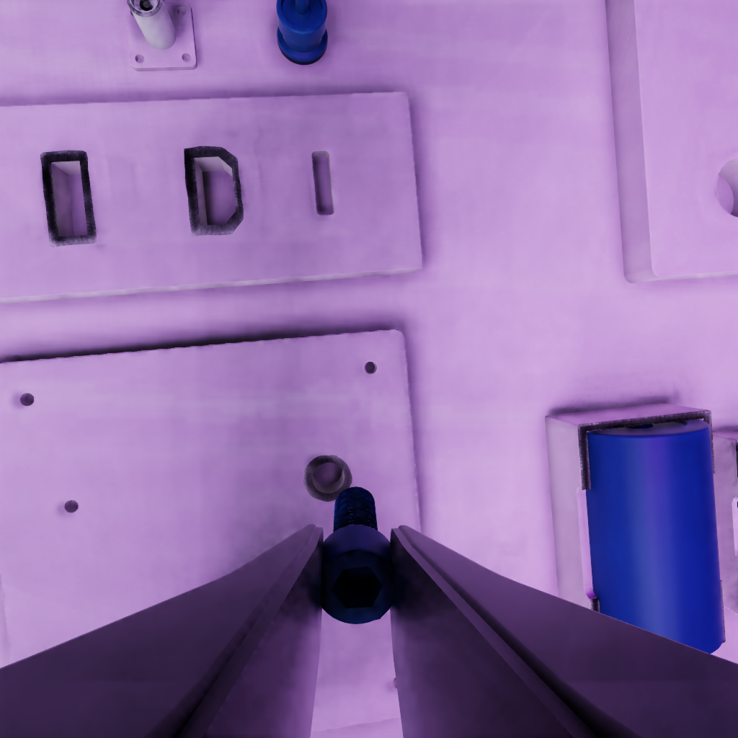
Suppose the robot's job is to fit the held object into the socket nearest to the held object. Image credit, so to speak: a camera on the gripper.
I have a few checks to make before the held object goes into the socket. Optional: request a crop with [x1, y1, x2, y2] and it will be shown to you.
[200, 420, 450, 670]
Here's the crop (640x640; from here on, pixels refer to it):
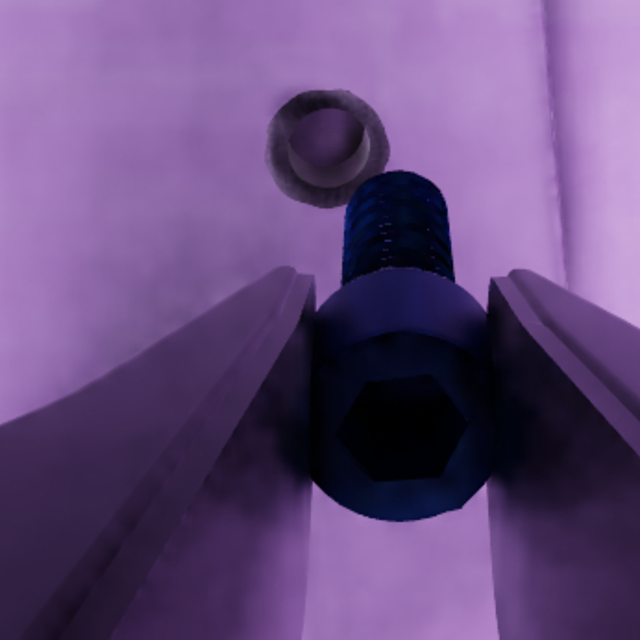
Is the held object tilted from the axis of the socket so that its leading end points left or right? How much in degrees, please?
Right, 4.3°
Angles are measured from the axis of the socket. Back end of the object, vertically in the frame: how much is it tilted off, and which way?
9.5°, down
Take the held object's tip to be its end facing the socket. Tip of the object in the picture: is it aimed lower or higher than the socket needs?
higher
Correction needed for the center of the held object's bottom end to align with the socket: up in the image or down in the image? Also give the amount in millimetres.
Down, 4.0 mm
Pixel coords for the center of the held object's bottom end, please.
(396, 216)
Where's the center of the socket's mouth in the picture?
(329, 148)
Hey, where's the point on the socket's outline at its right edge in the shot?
(370, 147)
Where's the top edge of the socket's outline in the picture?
(329, 107)
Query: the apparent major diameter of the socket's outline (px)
83 px
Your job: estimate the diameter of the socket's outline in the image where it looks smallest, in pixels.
80 px
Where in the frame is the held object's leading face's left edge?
(344, 216)
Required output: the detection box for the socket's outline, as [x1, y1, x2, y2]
[287, 108, 369, 189]
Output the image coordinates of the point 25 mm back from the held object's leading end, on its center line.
(401, 397)
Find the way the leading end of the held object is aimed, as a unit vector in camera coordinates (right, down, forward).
[-0.04, -0.19, 0.98]
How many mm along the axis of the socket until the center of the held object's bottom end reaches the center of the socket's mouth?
Hard to tell from nearly end-on: roughly 33 to 49 mm. A look from the side would settle it.
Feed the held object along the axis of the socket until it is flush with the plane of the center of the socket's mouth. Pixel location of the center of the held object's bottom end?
(364, 110)
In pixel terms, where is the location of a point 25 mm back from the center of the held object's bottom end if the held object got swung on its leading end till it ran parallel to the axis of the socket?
(432, 332)
